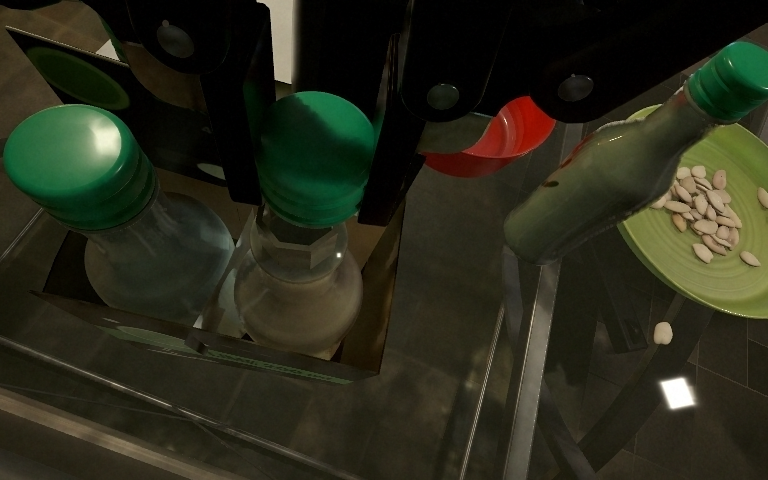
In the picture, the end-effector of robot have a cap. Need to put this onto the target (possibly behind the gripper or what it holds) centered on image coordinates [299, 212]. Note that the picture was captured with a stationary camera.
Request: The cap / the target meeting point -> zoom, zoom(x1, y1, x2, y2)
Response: zoom(220, 100, 400, 280)
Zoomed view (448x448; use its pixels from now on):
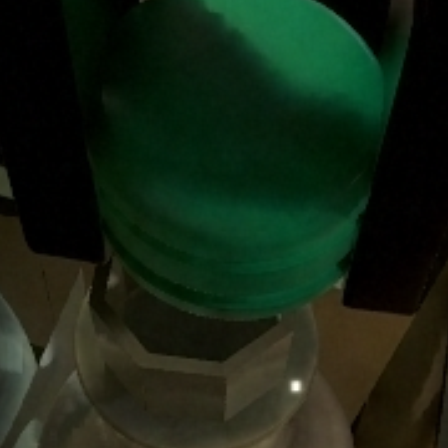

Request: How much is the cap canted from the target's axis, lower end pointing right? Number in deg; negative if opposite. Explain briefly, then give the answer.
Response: Lower end at (236,198)
10 mm back along its center line: (239,140)
If it were straight, that would be at (240,139)
The difference has a component of 0.6 px left
At about 11.83 px/mm, that's 0.6 / 11.83 = 0.1 mm
Its rear end leans asin(0.1 / 10) = 1° that way, so its lower end points right
So: +1

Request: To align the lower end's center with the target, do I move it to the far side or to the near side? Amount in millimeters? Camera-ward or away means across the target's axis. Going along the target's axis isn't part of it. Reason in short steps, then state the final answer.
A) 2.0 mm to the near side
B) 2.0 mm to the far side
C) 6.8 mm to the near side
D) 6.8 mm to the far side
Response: Lower end at (236,198), target at (198,279)
Gap along the axis ≈ 3.8 mm
Pushed straight on, it lands at (235,218)
Its miss has a component of 62.4 px to the far side
Scale that way ≈ 9.21 px/mm
Offset = 62.4 / 9.21 = 6.8 mm
So: C

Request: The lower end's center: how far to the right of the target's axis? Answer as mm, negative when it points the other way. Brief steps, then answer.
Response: Lower end at (236,198), target at (198,279)
Gap along the axis ≈ 3.8 mm
Pushed straight on, it lands at (235,218)
Its miss has a component of 35.2 px right
Scale that way ≈ 10.55 px/mm
Offset = 35.2 / 10.55 = 3.3 mm
So: +3.3

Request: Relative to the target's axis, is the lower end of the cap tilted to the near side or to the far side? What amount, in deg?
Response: far side, 1°

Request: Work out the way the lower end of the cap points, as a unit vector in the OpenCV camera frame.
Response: [-0.18, 0.37, 0.91]

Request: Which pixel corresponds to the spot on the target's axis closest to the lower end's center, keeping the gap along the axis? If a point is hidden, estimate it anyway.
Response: (198,260)
